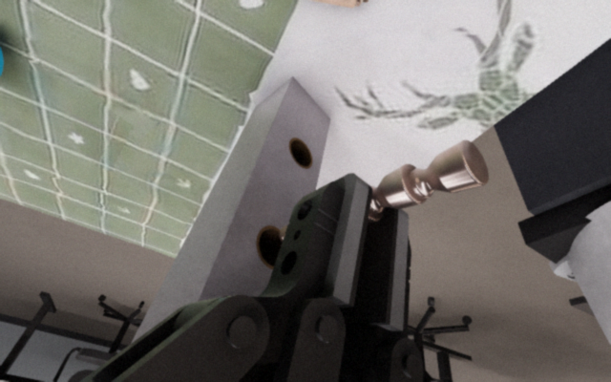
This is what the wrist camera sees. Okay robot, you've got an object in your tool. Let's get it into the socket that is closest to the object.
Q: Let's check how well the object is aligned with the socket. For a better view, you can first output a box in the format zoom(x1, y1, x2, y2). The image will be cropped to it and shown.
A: zoom(230, 190, 330, 290)
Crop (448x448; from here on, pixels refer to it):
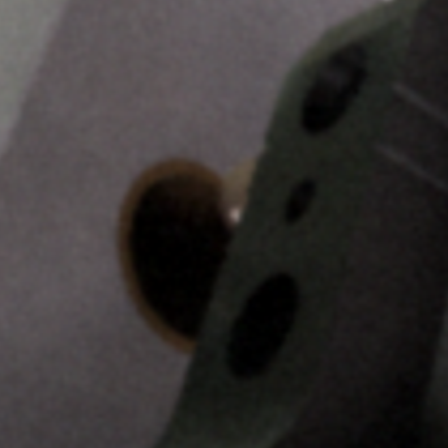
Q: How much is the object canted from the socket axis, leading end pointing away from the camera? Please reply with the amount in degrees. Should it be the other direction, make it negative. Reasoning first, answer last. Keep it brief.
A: If it were straight, the object would be seen about 48° from end-on
It's seen about 36° from end-on
Its tail end leans 48 - 36 = 12° closer to the camera, so its leading end points farther from the camera
=> 12
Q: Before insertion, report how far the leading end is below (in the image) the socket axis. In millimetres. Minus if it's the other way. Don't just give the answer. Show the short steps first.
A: Leading end at [252, 205], socket at [196, 256]
Gap along the axis ≈ 9.5 mm
Pushed straight in, it lands at [185, 231]
Its miss has a component of 26.6 px up in the image
Scale that way ≈ 10.27 px/mm
Offset = 26.6 / 10.27 = 2.6 mm
=> -2.6
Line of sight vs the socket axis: 45°
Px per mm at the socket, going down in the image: 10.3
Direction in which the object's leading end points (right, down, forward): [-0.60, 0.33, 0.73]
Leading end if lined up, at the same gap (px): [264, 230]
